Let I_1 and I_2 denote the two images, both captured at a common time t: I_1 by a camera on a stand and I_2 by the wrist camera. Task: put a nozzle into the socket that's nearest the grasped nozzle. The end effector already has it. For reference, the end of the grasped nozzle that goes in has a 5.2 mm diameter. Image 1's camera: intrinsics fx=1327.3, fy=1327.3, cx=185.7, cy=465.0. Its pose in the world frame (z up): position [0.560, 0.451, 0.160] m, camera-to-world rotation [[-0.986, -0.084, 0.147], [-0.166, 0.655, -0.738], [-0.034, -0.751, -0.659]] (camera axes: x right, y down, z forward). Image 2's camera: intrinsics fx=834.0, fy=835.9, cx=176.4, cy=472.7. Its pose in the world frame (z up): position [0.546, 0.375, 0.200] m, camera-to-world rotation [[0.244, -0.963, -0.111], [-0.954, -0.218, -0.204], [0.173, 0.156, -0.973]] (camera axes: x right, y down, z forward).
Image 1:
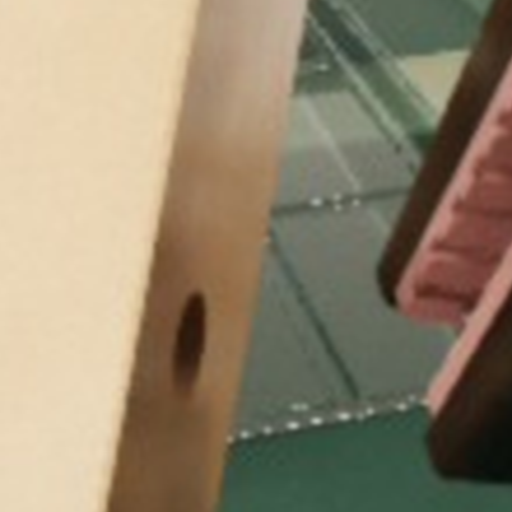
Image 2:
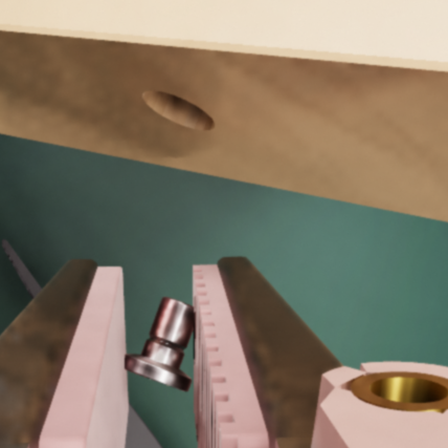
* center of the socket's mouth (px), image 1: (190, 346)
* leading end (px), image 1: (457, 335)
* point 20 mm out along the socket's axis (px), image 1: (433, 384)
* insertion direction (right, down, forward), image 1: [-0.96, -0.17, 0.24]
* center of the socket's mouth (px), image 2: (178, 111)
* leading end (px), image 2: (181, 303)
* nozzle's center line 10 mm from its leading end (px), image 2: (154, 377)
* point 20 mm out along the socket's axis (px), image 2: (119, 268)
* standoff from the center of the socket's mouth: 21 mm
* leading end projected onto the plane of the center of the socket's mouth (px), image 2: (242, 145)
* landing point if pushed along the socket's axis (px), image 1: (220, 301)

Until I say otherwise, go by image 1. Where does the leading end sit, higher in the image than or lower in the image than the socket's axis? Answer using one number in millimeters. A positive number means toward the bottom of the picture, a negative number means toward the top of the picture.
-4

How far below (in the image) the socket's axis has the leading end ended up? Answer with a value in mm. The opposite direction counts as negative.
-4

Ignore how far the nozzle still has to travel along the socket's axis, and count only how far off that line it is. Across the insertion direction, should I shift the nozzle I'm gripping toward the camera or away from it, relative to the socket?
I should shift it toward the camera.

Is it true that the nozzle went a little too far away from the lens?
Yes

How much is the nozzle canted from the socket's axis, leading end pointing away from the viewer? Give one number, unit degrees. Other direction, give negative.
-2

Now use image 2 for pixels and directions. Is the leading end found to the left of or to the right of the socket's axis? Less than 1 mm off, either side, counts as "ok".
right

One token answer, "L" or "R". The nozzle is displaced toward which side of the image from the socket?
R
